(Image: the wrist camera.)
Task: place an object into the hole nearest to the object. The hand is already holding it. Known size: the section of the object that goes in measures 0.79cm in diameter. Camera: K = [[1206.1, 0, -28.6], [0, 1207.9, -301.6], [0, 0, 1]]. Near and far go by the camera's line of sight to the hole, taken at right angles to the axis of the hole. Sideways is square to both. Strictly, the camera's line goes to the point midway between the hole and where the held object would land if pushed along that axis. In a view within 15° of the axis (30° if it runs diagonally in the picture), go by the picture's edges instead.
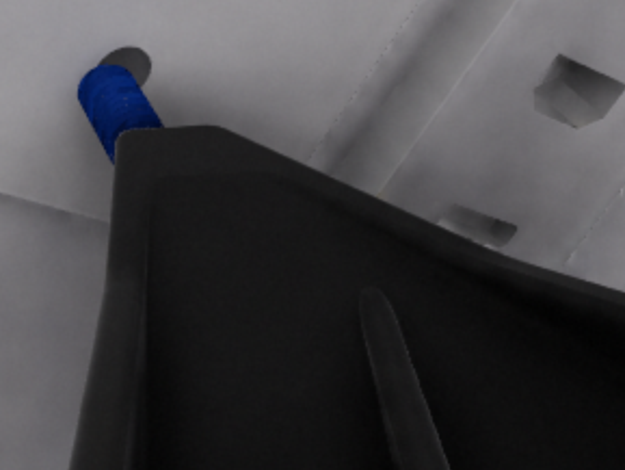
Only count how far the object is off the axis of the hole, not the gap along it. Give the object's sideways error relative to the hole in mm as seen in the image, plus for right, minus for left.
-3 mm
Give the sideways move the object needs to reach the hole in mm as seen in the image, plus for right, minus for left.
+3 mm
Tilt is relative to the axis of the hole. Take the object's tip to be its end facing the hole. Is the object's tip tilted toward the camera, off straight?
No.
